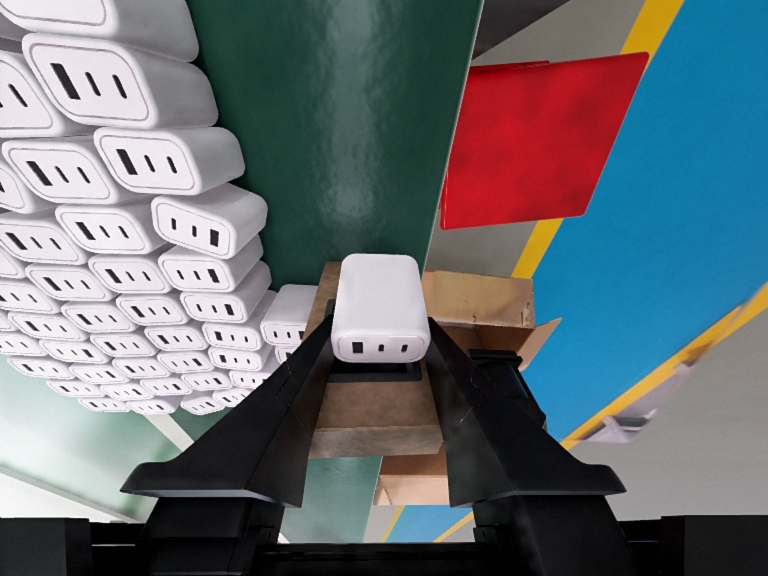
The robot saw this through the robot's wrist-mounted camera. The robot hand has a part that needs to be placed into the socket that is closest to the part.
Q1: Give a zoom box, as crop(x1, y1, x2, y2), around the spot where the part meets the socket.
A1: crop(270, 210, 500, 440)
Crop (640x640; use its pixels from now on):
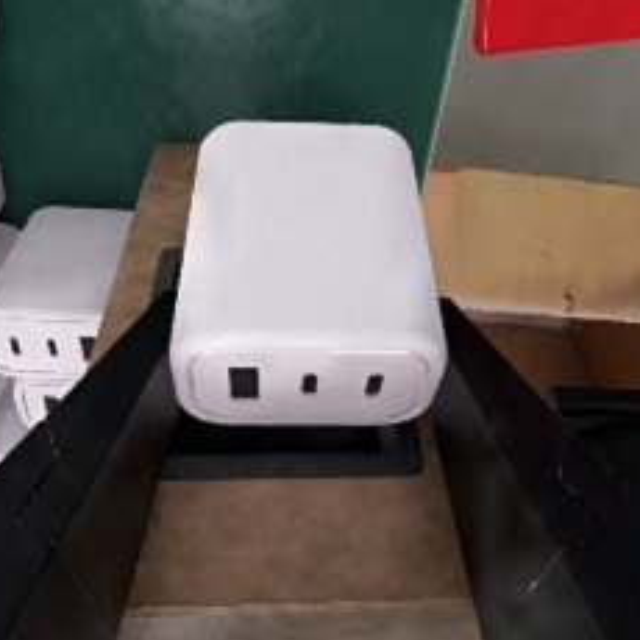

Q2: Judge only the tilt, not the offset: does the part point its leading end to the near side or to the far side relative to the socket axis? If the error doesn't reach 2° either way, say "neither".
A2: Far side

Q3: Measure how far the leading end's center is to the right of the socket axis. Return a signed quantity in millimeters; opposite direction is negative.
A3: 6.5

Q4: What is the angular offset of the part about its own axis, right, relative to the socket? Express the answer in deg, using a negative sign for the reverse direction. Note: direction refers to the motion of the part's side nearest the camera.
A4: -1

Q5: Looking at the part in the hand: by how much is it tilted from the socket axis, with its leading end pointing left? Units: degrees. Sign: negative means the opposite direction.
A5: 1

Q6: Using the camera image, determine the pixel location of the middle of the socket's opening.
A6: (271, 341)

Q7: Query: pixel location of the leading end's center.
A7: (303, 309)

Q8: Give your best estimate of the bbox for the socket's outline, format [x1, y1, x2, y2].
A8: [137, 259, 399, 456]

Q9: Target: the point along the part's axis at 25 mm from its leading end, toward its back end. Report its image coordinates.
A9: (309, 229)

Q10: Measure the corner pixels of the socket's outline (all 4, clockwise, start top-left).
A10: (176, 259), (367, 260), (399, 452), (137, 456)

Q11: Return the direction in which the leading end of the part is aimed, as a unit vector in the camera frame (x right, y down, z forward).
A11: [-0.06, 0.68, 0.73]

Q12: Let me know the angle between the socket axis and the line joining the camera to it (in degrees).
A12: 43°

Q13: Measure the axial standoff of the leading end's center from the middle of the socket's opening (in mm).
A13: 10.4 mm

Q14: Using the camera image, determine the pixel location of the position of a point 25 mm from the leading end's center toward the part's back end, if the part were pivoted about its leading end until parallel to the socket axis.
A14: (307, 212)

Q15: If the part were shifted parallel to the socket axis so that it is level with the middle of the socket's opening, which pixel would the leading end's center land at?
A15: (301, 344)

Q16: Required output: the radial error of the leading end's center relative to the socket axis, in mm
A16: 6.5 mm
